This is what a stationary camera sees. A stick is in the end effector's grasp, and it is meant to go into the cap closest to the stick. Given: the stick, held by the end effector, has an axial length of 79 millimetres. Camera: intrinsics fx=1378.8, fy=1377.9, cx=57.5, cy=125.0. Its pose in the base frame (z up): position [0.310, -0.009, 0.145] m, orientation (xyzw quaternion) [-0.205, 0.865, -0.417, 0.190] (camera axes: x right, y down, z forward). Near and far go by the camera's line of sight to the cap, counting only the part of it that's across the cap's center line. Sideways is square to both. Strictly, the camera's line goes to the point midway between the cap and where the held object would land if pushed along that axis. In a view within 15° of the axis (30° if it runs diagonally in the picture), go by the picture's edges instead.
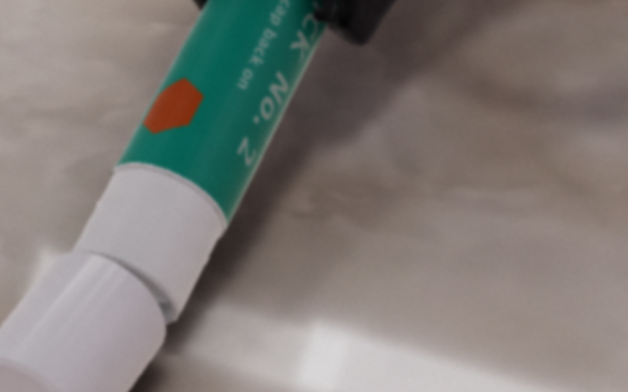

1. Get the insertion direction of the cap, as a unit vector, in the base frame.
[0.00, 1.00, 0.00]
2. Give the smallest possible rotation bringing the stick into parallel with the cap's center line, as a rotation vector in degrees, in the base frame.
[16, 0, 0]
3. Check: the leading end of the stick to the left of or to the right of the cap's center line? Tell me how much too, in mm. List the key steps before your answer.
Leading end at x=121, y=290, cap at x=105, y=305
Gap along the axis ≈ 3.7 mm
Pushed straight in, it lands at x=109, y=307
Its miss has a component of 4.4 px right
Scale that way ≈ 7.08 px/mm
Offset = 4.4 / 7.08 = 0.6 mm
=> right, 0.6 mm
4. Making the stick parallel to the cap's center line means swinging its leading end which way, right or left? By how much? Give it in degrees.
left, 8°
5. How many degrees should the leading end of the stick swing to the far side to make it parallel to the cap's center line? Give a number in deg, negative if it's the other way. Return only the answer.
-13
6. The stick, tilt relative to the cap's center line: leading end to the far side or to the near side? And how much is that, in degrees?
far side, 13°
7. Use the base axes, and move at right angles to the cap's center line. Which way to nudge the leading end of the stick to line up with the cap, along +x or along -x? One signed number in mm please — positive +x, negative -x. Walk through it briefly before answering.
Move right ≈ -0.6 mm, along [-0.84, 0.00, -0.54]
Move to the far side ≈ 0.1 mm, along [0.54, 0.00, -0.84]
x: -0.6 × -0.84 + 0.1 × 0.54 = 0.6 mm
=> 0.6
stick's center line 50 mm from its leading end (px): x=255, y=36
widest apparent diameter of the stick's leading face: 124 px
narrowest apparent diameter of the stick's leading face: 49 px
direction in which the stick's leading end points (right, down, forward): [-0.45, 0.76, -0.47]
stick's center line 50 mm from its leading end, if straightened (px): x=266, y=98
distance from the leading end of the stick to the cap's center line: 0.6 mm
